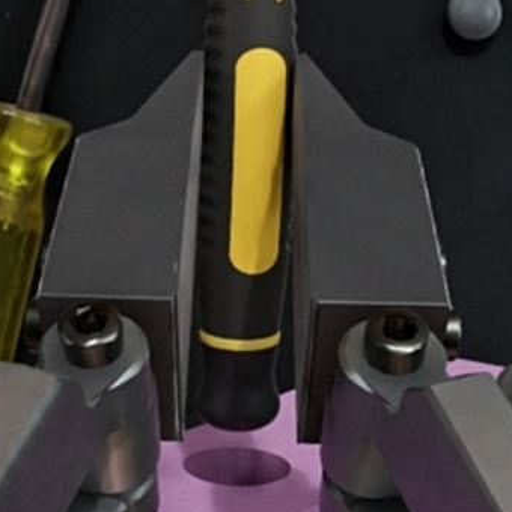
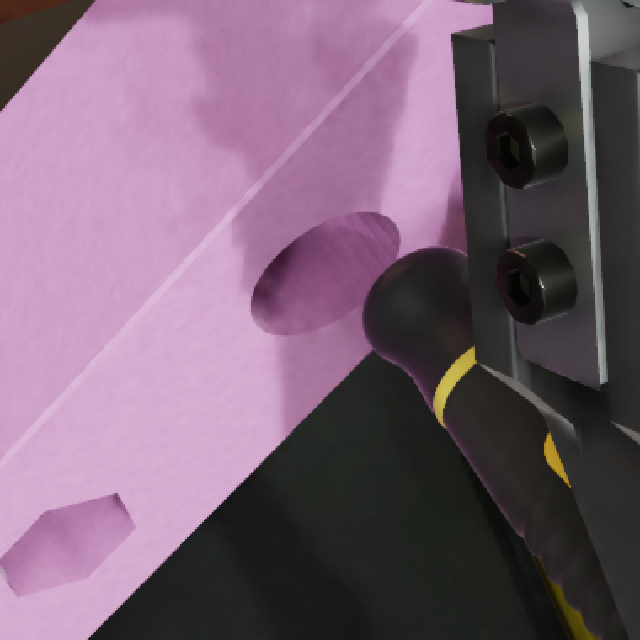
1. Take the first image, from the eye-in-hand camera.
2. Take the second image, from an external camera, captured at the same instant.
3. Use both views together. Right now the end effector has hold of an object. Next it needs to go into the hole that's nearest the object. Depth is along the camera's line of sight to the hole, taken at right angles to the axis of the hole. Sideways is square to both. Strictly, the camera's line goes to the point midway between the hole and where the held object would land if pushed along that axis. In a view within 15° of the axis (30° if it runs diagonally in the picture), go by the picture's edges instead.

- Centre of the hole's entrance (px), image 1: (237, 465)
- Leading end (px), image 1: (237, 421)
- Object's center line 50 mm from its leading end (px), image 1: (248, 91)
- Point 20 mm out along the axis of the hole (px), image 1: (241, 349)
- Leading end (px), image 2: (406, 285)
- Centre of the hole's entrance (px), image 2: (326, 275)
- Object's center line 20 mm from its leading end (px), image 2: (526, 425)
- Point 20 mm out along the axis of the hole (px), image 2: (427, 416)
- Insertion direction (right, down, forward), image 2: [-0.44, -0.66, 0.61]
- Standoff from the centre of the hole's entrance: 11 mm
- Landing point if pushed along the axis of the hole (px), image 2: (348, 208)
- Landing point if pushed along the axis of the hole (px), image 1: (234, 487)

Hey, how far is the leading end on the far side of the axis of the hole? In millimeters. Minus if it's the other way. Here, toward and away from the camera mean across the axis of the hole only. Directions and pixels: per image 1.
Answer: -10

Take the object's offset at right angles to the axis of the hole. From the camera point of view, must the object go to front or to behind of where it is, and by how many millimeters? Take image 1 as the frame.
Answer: To behind, 10 mm

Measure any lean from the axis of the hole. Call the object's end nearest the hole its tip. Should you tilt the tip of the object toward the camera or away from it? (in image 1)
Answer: toward

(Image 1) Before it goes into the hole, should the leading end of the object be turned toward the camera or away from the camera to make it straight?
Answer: toward

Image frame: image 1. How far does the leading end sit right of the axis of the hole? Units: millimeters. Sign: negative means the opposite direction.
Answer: 0

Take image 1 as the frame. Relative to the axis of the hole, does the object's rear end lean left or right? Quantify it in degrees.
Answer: Left, 1 deg

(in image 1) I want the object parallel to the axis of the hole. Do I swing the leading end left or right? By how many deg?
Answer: Left, 1 deg
